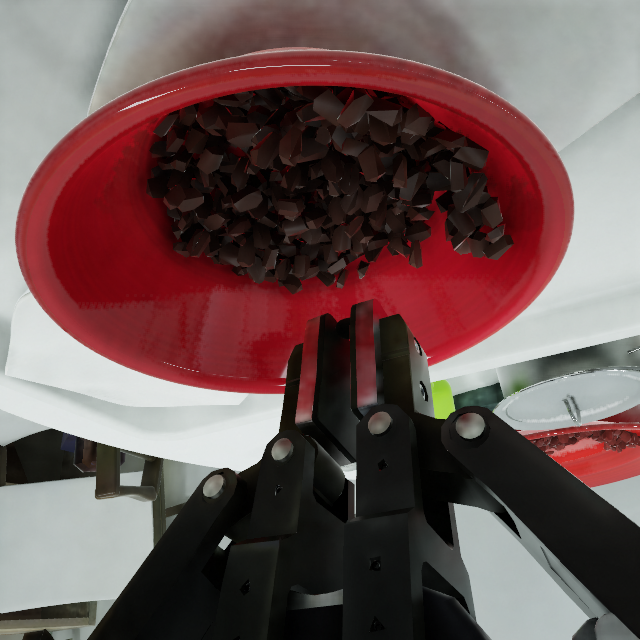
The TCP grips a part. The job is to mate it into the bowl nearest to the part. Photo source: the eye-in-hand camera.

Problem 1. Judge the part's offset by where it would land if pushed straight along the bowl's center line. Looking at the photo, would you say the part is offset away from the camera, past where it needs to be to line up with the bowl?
No
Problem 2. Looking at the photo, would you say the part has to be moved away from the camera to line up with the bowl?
Yes
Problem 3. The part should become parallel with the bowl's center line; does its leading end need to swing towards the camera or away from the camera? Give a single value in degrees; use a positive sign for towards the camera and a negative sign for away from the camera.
+0.3
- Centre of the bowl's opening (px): [308, 291]
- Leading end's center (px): [352, 322]
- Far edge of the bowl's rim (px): [322, 385]
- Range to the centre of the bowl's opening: 17.6 cm
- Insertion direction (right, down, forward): [-0.07, -0.86, 0.50]
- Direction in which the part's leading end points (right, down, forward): [-0.07, -0.86, 0.51]
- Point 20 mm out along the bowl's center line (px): [312, 347]
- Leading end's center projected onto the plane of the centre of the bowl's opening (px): [346, 266]
